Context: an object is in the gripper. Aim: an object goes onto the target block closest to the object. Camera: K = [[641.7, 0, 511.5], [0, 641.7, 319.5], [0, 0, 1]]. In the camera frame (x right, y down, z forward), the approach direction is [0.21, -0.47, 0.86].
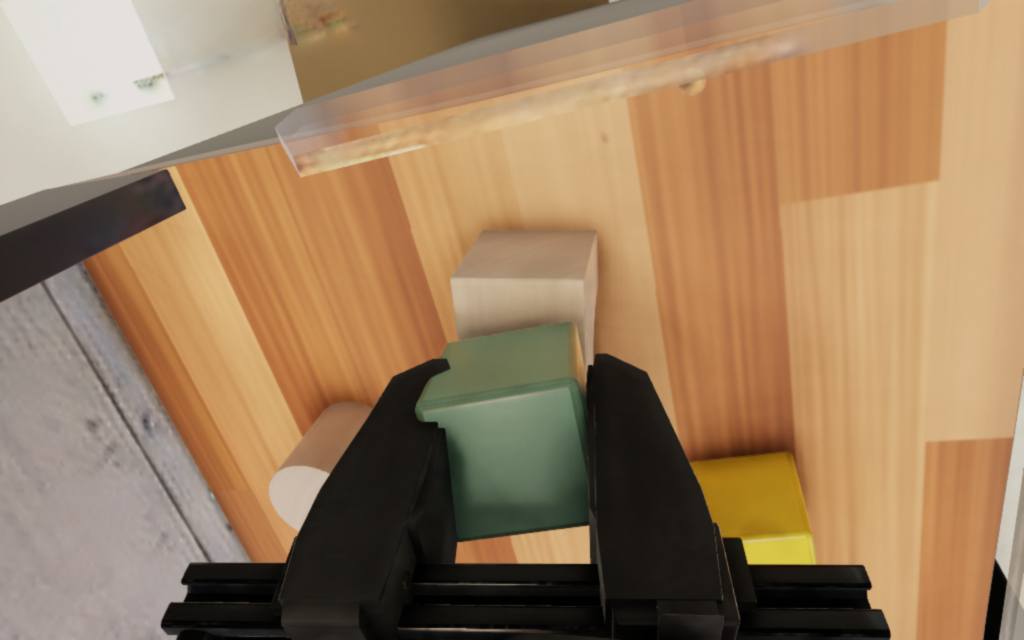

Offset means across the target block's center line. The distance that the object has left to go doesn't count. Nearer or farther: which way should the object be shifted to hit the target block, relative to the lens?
Farther
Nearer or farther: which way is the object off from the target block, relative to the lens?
Nearer
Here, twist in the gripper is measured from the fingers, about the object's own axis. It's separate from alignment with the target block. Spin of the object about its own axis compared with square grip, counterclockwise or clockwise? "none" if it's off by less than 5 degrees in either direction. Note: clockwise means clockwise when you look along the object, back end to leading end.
counterclockwise
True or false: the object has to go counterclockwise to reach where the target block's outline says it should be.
False.
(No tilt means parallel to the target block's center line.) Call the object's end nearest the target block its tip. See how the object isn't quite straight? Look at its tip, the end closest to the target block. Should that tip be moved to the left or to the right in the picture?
Right
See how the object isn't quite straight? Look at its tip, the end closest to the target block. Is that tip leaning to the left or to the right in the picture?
Left
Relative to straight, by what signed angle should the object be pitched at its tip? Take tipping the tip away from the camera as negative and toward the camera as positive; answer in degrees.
+11°
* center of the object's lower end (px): x=522, y=390
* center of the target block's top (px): x=524, y=399
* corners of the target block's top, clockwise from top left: x=447, y=277, x=584, y=279, x=591, y=504, x=478, y=493
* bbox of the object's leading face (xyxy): [443, 317, 598, 457]
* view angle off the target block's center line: 37 degrees
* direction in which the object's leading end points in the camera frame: [0.08, -0.33, 0.94]
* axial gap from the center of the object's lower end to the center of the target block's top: 8.4 mm
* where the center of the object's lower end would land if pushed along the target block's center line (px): x=529, y=369
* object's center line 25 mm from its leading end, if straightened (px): x=494, y=469
